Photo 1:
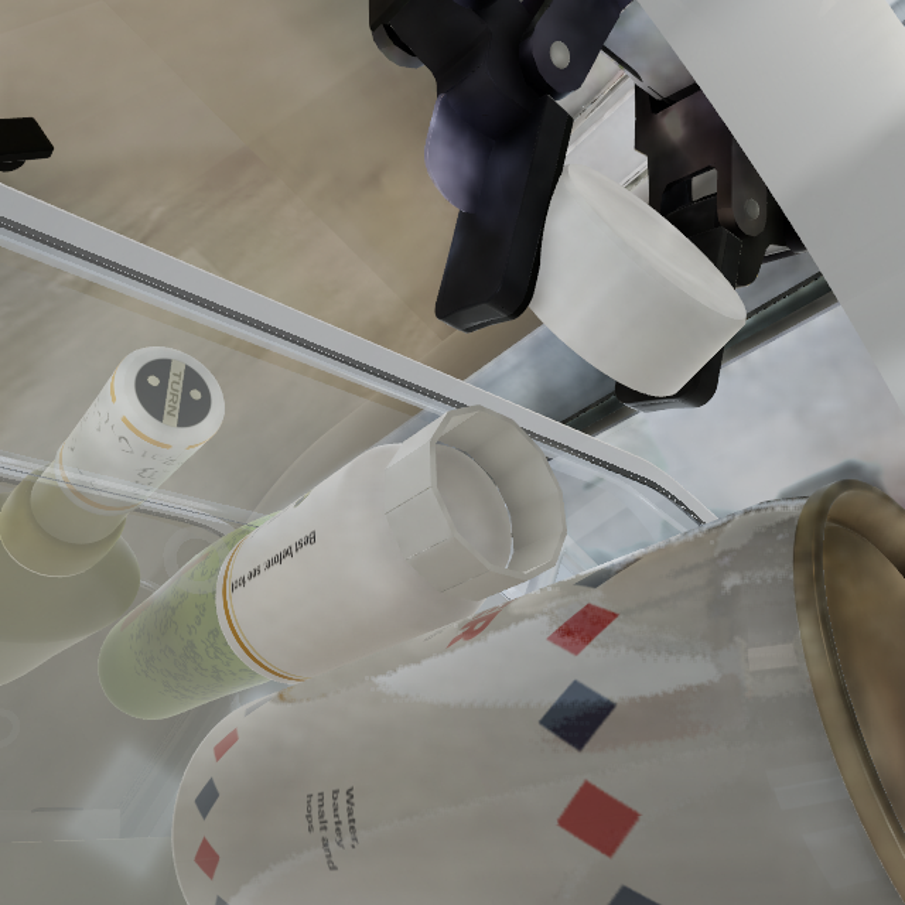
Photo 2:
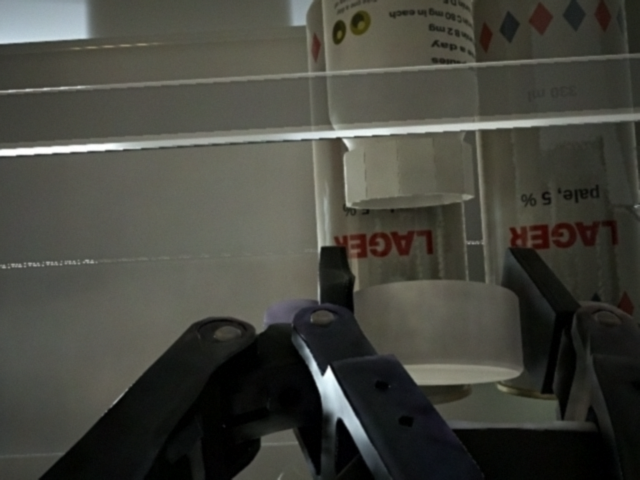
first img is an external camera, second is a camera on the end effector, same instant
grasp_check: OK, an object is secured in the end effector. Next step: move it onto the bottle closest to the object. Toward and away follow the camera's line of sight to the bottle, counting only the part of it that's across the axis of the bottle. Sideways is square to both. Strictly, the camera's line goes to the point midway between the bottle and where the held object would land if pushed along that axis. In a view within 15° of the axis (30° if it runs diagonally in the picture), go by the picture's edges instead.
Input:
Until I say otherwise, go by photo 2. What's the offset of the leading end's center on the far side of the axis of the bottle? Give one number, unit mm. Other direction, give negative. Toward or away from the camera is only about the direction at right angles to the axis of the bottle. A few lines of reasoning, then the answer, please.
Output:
Photo 2: leading end at [427, 302], bottle at [408, 202]
Photo 1: leading end at [591, 314], bottle at [502, 488]
Let g be the gap along the axis, d the offset away from photo 2's camera, and s the offset to the right in photo 2
s ≈ 3.6 mm
In photo 2 it looks 25.7 mm out along the axis: 1.0 g + 0.09 d = 25.7
In photo 1 it looks -21.7 mm across the axis (down is positive): 0.9 d + 0.44 s = -21.7
Solving: g = 28.0 mm, d = -25.9 mm
=> -25.9

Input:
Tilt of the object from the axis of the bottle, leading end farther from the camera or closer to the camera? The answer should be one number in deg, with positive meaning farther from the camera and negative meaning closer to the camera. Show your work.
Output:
If it were straight, the object would be seen about 94° from end-on
It's seen about 77° from end-on
Its rear end leans 94 - 77 = 17° closer to the camera, so its leading end points farther from the camera
=> 17

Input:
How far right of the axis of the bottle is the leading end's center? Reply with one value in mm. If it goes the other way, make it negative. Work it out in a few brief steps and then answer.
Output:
Leading end at [427, 302], bottle at [408, 202]
Gap along the axis ≈ 28.3 mm
Pushed straight on, it lands at [421, 192]
Its miss has a component of 13.1 px right
Scale that way ≈ 3.64 px/mm
Offset = 13.1 / 3.64 = 3.6 mm
=> 3.6

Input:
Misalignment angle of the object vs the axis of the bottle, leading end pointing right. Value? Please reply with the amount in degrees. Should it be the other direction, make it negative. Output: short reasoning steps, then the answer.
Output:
Leading end at [427, 302]
10 mm back along its center line: [429, 341]
If it were straight, that would be at [430, 341]
The difference has a component of 0.6 px left
At about 4.01 px/mm, that's 0.6 / 4.01 = 0.1 mm
Its rear end leans asin(0.1 / 10) = 1° that way, so its leading end points right
=> 1

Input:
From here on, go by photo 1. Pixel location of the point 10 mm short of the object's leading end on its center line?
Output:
[626, 275]

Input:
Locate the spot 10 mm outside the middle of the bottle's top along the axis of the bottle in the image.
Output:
[537, 470]

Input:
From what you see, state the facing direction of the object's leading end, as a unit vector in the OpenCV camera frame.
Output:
[-0.55, 0.64, 0.53]

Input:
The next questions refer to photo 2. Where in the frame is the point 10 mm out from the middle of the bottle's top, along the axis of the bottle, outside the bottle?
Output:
[410, 235]

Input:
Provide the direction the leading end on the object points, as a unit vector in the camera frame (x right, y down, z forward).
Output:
[0.01, -0.95, 0.32]

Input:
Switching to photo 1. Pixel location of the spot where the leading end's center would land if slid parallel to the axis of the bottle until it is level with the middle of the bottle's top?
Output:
[493, 381]
